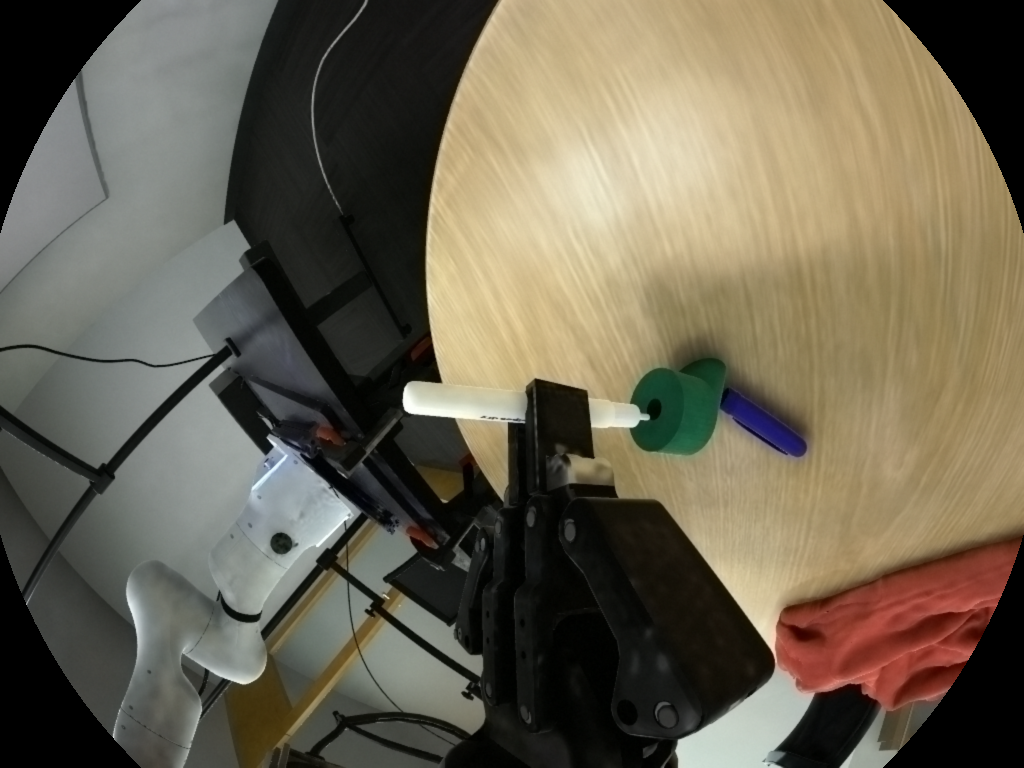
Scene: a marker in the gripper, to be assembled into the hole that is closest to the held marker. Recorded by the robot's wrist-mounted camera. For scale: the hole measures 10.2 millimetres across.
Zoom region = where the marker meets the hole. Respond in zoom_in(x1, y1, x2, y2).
zoom_in(600, 360, 710, 470)
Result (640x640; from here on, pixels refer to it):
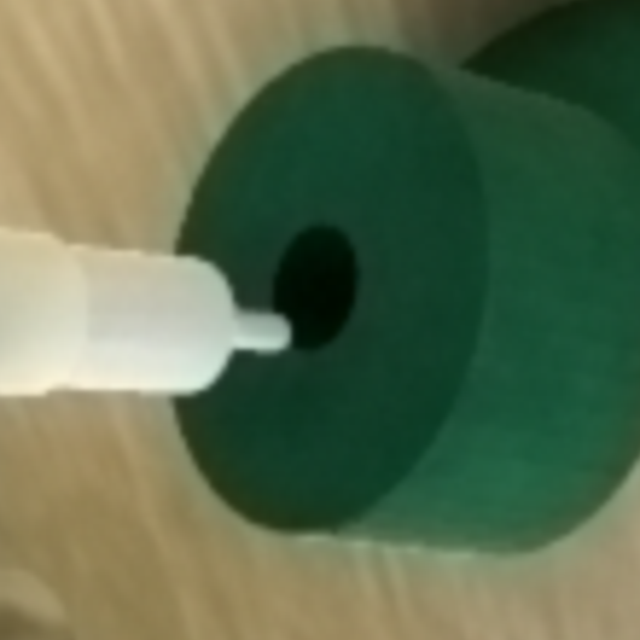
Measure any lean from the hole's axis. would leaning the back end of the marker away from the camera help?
yes
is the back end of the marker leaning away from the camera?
no
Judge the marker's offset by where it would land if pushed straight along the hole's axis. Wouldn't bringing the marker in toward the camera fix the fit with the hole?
No
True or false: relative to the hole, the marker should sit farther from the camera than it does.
True
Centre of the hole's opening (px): (314, 287)
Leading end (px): (285, 333)
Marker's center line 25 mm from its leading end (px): (36, 314)
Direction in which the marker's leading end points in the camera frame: [0.90, 0.10, 0.43]
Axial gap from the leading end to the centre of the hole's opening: 7 mm
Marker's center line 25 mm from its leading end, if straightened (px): (17, 281)
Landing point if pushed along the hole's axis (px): (353, 345)
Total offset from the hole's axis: 7 mm
